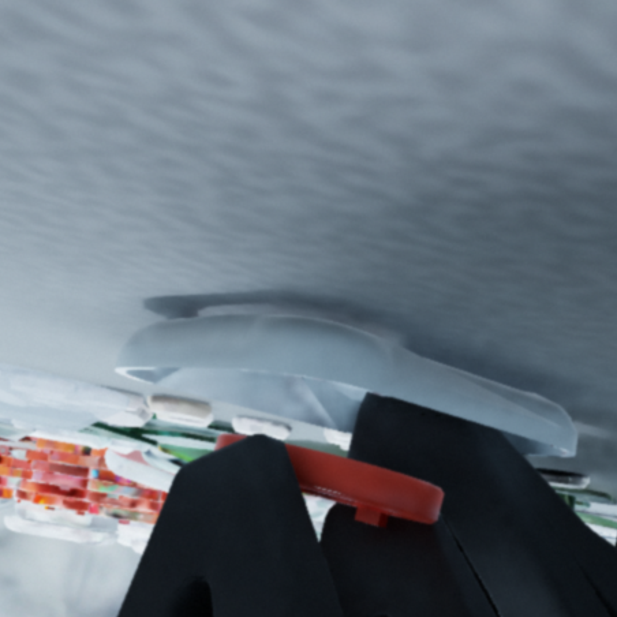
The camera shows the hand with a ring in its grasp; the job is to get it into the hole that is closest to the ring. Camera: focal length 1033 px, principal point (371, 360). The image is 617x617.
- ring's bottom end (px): (329, 460)
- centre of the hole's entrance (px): (357, 412)
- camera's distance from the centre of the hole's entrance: 12.3 cm
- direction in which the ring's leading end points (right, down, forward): [0.26, -0.95, 0.16]
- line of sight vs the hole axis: 84°
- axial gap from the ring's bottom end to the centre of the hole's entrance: 6.4 mm
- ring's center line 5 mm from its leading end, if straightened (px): (322, 504)
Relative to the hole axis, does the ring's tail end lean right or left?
left
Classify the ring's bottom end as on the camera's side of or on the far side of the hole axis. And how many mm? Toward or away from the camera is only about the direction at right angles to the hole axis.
camera's side, 3.9 mm
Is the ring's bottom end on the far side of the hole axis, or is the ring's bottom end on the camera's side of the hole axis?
camera's side
